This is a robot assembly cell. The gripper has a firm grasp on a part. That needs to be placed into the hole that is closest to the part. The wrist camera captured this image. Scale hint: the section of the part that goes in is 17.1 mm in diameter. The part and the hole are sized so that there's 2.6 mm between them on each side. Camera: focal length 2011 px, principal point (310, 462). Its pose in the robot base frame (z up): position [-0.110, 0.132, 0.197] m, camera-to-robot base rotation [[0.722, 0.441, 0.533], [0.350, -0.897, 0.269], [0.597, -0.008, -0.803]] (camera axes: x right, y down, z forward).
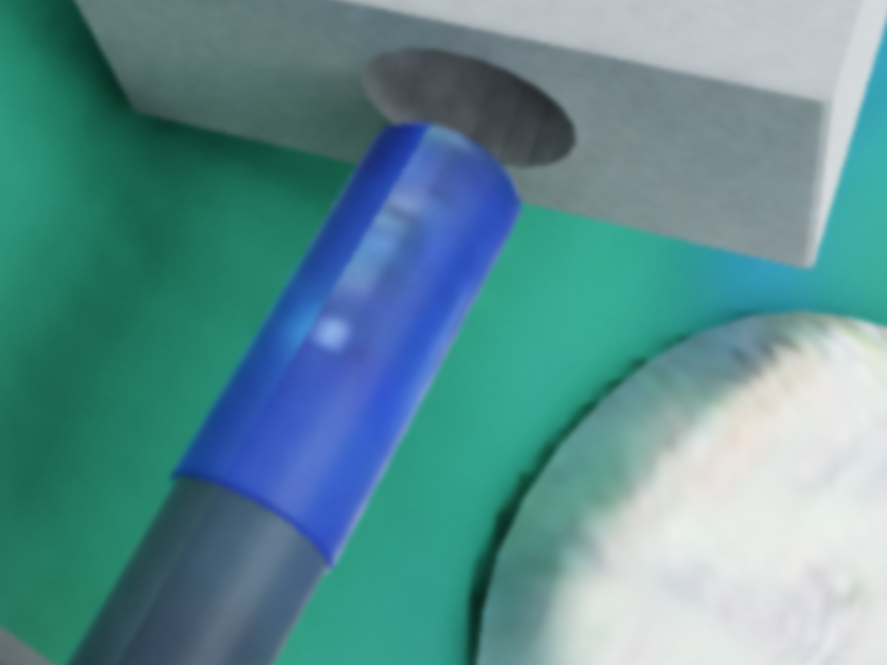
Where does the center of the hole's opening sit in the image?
(467, 110)
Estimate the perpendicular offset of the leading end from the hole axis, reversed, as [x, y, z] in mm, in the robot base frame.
[-0.4, 0.0, -0.2]
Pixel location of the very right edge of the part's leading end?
(525, 207)
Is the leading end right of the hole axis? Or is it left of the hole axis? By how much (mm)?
0 mm
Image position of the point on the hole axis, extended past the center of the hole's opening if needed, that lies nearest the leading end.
(447, 167)
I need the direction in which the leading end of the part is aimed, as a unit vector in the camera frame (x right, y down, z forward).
[0.47, -0.83, 0.32]
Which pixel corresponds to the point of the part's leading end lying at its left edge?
(378, 130)
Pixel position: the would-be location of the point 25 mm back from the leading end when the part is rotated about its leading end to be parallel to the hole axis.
(371, 396)
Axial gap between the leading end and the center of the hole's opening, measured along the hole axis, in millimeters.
7 mm
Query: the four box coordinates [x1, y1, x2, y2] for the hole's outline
[361, 48, 576, 166]
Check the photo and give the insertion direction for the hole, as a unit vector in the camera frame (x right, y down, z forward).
[0.33, -0.91, 0.25]
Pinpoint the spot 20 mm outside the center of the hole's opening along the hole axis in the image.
(404, 287)
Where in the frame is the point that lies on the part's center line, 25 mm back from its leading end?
(335, 373)
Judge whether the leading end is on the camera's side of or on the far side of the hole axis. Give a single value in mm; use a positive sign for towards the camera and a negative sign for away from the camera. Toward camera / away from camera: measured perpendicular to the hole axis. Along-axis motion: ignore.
0
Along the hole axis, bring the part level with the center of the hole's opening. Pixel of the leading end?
(471, 111)
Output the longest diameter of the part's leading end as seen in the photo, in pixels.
165
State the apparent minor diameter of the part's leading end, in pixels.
77
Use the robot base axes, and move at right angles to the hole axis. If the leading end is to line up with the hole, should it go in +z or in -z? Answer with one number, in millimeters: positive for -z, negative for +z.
0
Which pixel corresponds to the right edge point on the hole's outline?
(574, 147)
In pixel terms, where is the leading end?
(451, 169)
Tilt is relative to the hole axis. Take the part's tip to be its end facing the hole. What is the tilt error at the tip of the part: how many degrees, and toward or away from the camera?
4.2° away from the camera
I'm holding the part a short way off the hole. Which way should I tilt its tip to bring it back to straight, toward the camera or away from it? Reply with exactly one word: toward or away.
toward
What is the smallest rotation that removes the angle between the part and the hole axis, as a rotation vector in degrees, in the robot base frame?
[-2, 0, 10]
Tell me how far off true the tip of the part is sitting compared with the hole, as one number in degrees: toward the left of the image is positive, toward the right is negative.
-9.1°
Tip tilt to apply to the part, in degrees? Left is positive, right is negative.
+9.1°
